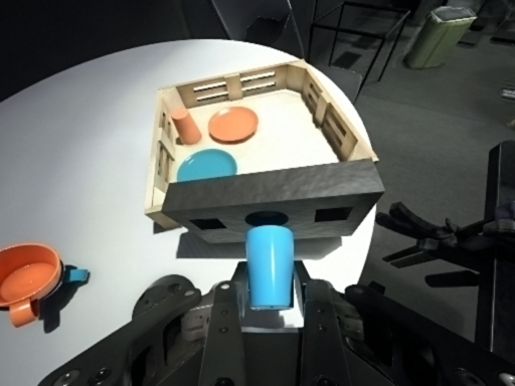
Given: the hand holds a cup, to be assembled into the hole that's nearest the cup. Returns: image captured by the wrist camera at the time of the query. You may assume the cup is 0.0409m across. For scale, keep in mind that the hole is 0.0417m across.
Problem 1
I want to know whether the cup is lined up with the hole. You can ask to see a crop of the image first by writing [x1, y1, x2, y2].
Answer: [160, 170, 350, 360]
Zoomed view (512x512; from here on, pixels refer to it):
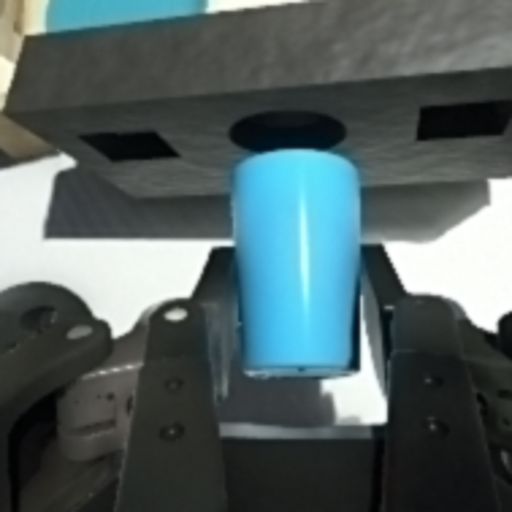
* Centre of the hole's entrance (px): [287, 135]
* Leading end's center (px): [294, 178]
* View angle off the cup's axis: 66 degrees
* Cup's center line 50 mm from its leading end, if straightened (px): [299, 359]
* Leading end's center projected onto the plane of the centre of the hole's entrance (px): [292, 127]
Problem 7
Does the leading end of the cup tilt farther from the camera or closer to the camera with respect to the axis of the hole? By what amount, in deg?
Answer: Farther, 7 degrees
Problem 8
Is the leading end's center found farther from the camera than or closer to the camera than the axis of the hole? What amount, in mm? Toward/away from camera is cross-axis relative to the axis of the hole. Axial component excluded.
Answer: Unclear from this view: somewhere between 13 mm closer and 2 mm closer. A closer look or another angle would help.
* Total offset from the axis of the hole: 7 mm
